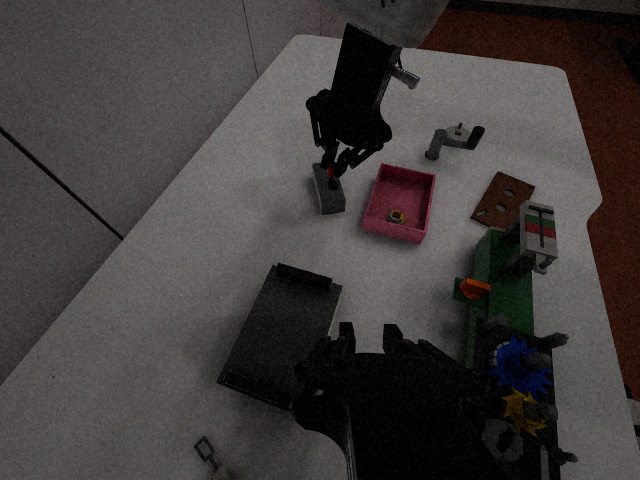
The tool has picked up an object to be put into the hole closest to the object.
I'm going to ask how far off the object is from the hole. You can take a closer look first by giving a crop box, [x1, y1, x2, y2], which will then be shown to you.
[260, 130, 360, 230]
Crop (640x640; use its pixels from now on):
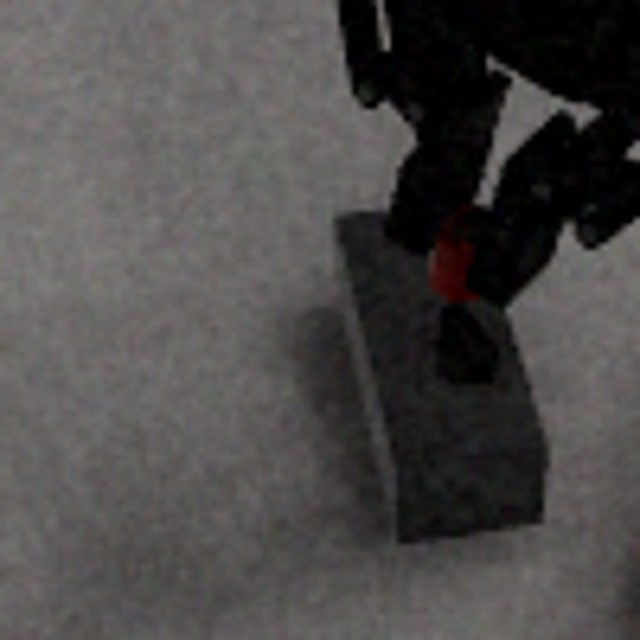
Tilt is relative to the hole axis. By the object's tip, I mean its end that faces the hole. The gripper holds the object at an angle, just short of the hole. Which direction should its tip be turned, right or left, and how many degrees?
Right, 8 degrees
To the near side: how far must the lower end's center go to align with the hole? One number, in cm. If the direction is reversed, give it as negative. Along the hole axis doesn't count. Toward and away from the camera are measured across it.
-0.25
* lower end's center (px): (455, 258)
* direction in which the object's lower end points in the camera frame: [-0.13, 0.44, 0.89]
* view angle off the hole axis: 44°
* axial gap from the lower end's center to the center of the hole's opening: 2.55 cm
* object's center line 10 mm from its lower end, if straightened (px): (456, 218)
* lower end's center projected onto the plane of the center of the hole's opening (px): (452, 352)
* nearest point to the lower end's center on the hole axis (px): (466, 249)
